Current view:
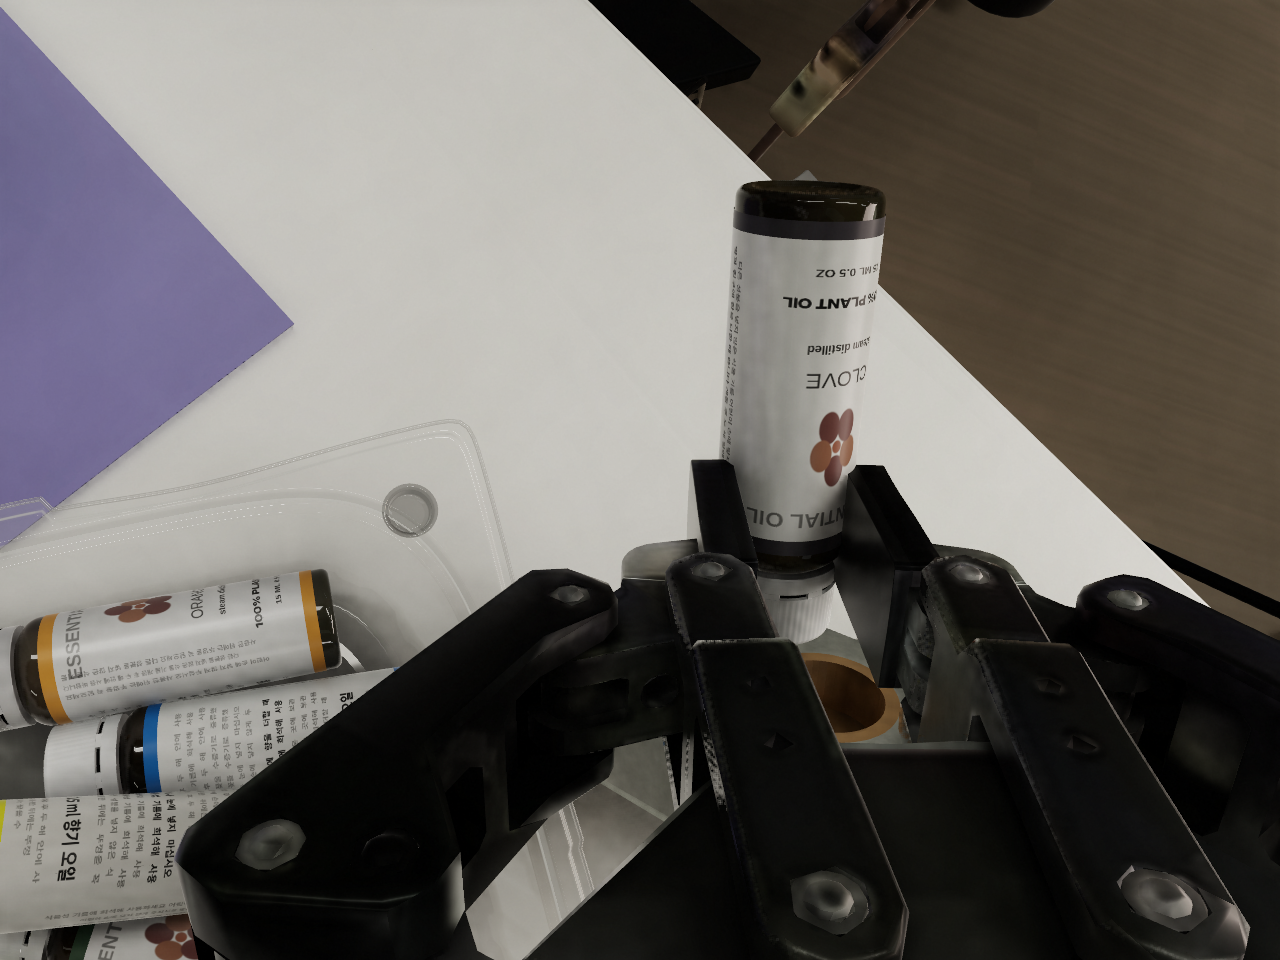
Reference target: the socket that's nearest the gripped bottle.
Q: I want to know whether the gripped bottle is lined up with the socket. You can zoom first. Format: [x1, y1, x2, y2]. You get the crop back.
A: [360, 140, 1050, 830]
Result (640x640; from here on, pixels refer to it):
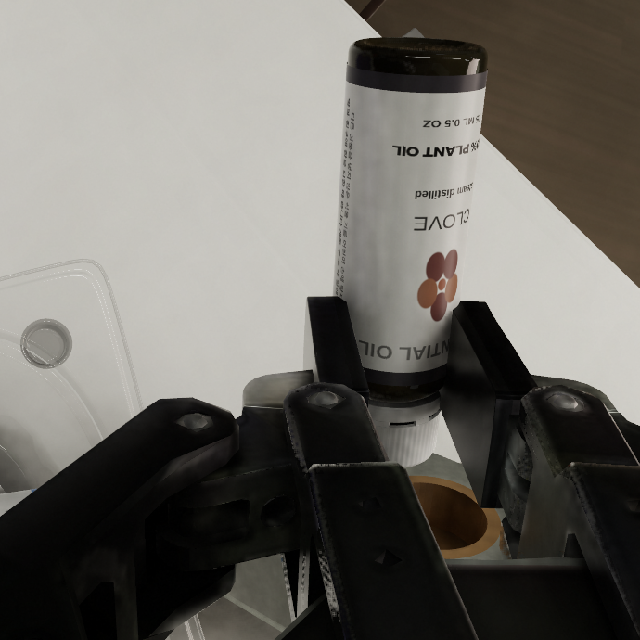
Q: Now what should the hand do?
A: Move the gripped bottle 11.9 mm to the right and 9.9 mm further from the camera. Then push it straight in.
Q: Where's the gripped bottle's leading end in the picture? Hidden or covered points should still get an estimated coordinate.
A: (382, 442)
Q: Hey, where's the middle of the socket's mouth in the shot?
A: (431, 514)
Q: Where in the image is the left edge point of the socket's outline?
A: (375, 505)
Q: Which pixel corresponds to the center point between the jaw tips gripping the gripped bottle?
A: (391, 345)
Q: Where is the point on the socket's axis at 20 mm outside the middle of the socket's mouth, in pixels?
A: (441, 436)
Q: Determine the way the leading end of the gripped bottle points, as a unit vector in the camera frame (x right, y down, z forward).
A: [-0.02, 0.92, 0.39]
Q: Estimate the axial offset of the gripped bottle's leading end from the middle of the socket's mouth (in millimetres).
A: 22.5 mm
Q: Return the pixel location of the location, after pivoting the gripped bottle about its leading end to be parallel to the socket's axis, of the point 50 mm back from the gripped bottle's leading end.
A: (408, 205)
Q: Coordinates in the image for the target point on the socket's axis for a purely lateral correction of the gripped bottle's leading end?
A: (443, 426)
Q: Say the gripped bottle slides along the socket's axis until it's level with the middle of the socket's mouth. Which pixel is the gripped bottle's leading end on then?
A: (372, 532)
